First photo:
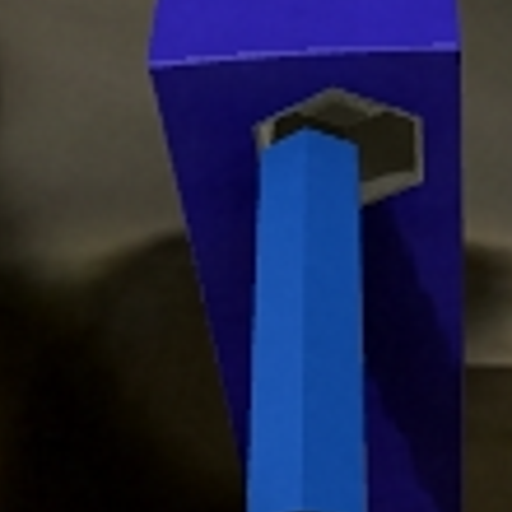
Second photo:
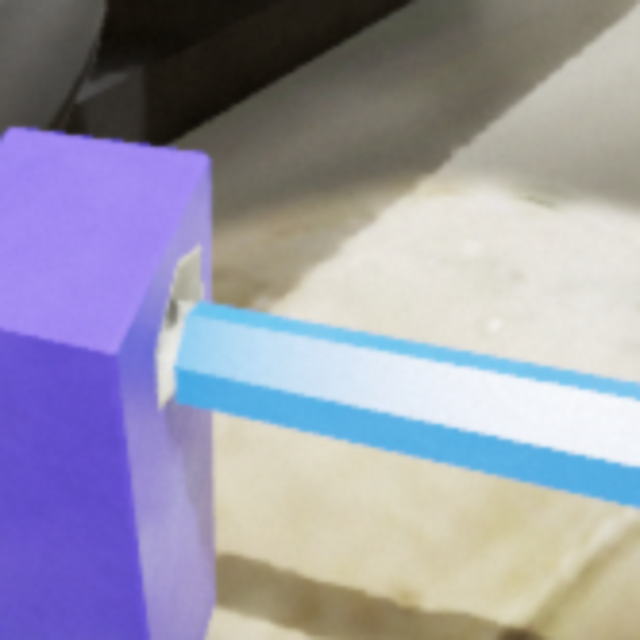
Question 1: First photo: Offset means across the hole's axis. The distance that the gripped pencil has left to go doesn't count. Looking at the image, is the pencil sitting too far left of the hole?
Yes
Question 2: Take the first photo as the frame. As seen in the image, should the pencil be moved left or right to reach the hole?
Right
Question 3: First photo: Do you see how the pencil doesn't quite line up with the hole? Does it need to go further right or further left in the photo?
It needs to go further right.
